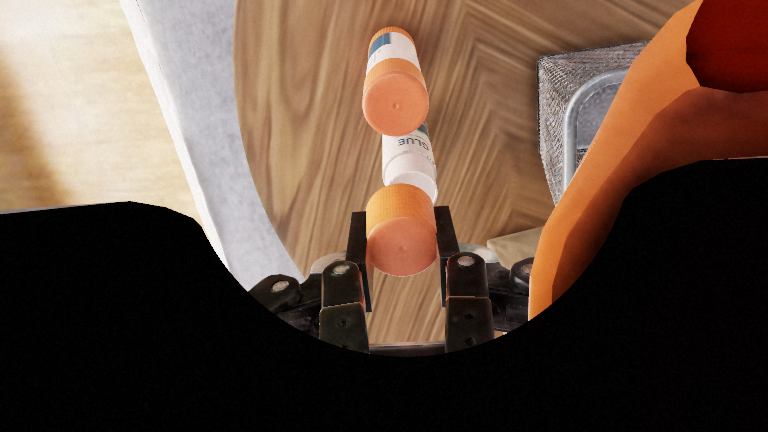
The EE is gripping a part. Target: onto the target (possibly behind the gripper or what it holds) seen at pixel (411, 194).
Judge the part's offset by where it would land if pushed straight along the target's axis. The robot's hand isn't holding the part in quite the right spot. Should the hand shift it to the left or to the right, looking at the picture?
It should shift it to the right.

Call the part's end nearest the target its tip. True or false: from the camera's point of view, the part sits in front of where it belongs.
True

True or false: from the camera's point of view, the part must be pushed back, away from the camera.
True
